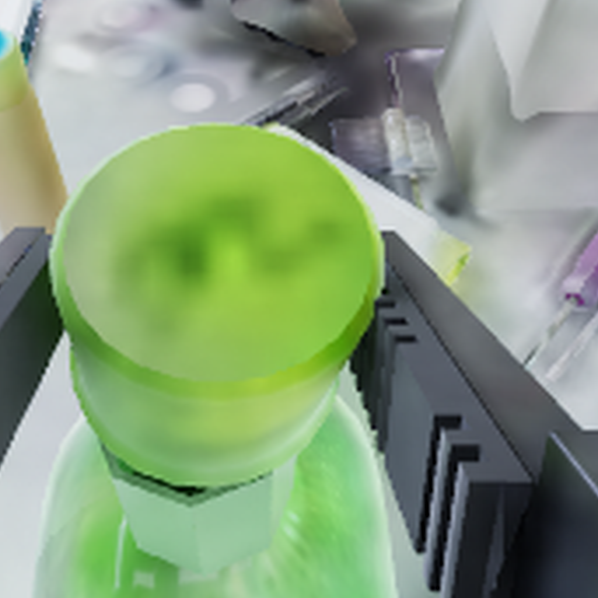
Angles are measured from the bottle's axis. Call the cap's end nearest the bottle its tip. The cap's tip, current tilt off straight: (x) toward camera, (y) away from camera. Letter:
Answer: y
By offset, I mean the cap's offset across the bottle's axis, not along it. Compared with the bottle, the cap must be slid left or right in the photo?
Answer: Left
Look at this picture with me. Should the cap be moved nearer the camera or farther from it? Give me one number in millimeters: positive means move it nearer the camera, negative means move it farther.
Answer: +2.8 mm
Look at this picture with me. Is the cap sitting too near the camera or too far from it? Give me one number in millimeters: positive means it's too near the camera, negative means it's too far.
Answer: -2.8 mm
